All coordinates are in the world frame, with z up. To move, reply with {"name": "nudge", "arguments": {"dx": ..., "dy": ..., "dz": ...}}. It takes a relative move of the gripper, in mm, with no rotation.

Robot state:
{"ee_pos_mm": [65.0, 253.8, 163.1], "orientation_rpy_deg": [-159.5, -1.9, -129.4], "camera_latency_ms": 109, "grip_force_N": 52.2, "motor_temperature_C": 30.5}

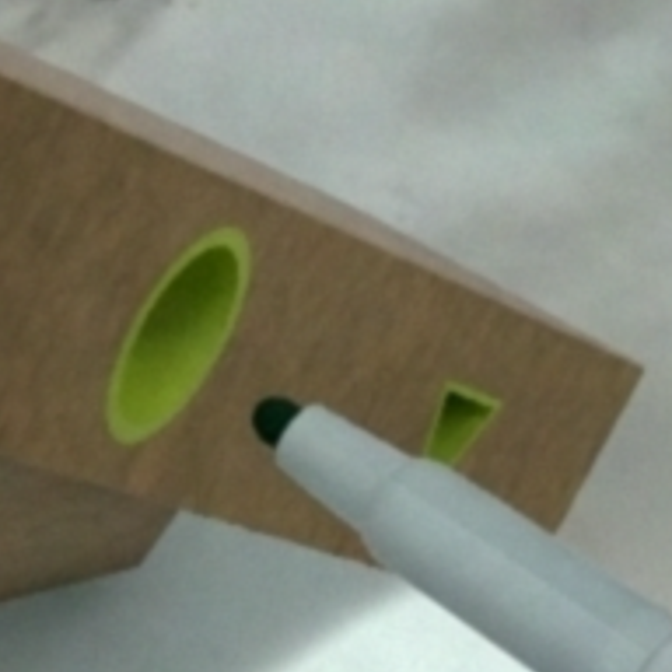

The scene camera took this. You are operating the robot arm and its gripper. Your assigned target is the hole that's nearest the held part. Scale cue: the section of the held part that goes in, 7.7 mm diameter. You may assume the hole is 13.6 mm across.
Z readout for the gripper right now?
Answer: 163.1 mm

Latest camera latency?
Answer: 109 ms
